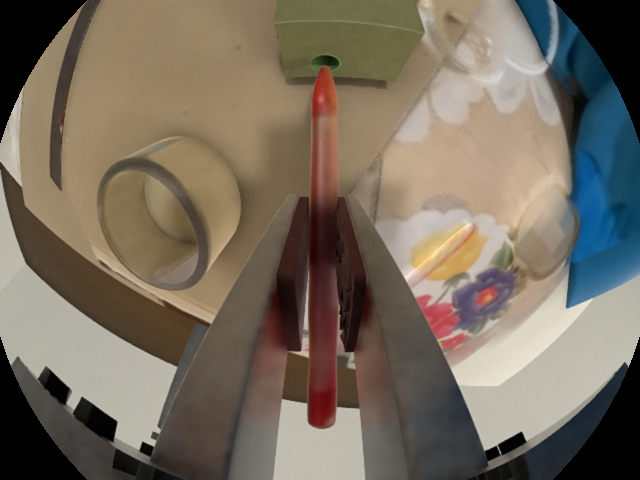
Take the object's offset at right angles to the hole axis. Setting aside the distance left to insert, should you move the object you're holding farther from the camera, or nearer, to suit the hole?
Farther
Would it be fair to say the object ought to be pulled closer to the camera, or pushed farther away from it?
pushed
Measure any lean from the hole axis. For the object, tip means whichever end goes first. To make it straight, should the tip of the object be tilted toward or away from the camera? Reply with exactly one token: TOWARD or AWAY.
TOWARD
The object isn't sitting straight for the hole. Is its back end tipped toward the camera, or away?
Toward
